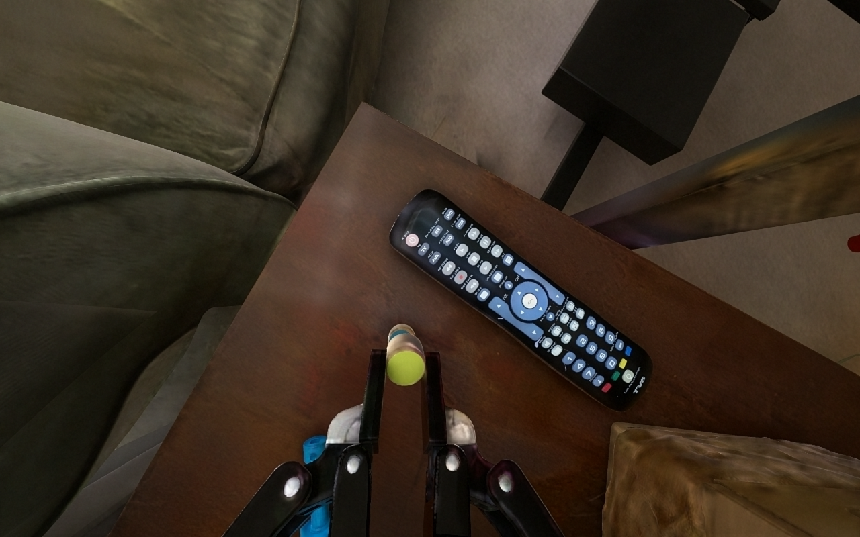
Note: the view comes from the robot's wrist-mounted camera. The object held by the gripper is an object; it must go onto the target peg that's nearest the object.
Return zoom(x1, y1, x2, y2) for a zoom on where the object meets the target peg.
zoom(360, 280, 460, 380)
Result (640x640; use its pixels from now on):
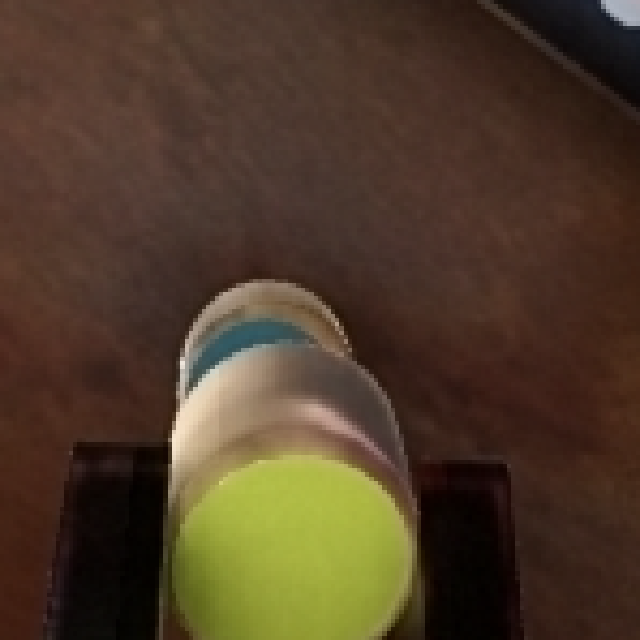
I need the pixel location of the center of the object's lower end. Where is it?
(285, 448)
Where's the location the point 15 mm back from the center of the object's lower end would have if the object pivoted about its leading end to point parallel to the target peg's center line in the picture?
(293, 492)
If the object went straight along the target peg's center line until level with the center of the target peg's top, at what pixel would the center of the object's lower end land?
(272, 376)
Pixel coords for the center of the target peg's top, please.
(270, 394)
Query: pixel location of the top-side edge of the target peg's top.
(271, 301)
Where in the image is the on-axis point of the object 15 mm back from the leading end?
(291, 531)
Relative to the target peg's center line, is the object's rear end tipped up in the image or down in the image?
down
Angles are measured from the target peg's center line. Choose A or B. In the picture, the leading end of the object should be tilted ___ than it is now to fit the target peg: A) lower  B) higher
A
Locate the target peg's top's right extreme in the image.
(362, 392)
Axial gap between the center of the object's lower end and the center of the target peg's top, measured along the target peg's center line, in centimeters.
Unclear when looking along the axis: probably 2.20 to 4.20 cm. A side view would help.
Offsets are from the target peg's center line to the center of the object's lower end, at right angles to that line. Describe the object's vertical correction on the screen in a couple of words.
Move it down
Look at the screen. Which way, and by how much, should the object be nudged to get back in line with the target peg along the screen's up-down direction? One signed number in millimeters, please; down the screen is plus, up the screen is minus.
+1.8 mm
